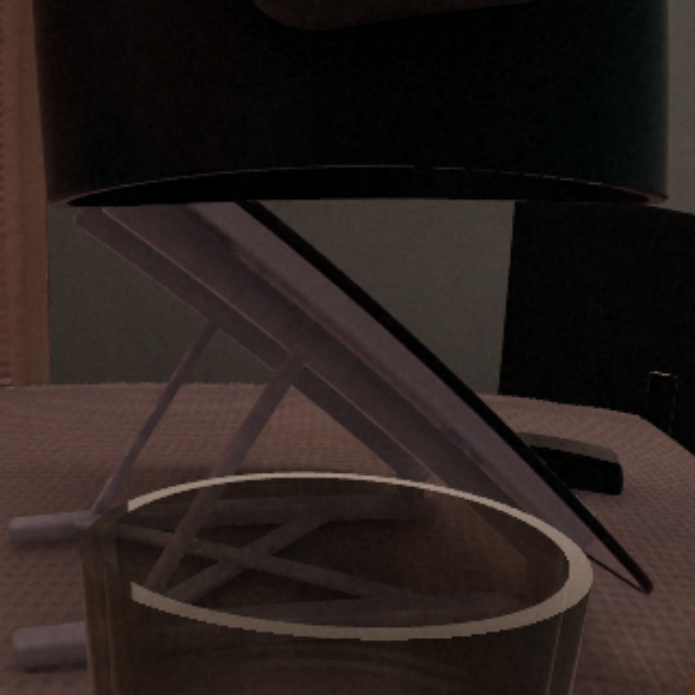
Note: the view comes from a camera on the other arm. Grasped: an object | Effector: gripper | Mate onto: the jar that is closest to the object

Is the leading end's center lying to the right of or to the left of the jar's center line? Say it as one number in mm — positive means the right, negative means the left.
0.4
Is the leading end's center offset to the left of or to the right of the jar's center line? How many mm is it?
0.4 mm right
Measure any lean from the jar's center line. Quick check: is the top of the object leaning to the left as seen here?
Yes.
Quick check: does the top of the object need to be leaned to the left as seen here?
No.
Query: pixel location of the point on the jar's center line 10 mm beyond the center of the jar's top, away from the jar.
(342,446)
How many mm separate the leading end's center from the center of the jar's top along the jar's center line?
37.7 mm
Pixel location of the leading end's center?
(357,187)
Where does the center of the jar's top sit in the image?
(337,535)
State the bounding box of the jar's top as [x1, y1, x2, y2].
[81, 472, 594, 639]
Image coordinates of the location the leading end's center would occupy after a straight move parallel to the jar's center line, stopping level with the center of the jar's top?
(341,533)
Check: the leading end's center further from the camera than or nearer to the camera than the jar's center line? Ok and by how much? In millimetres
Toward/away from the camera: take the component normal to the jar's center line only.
0.9 mm further
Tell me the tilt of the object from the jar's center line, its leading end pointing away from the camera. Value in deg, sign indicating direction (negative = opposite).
0
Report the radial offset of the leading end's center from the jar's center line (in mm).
1.0
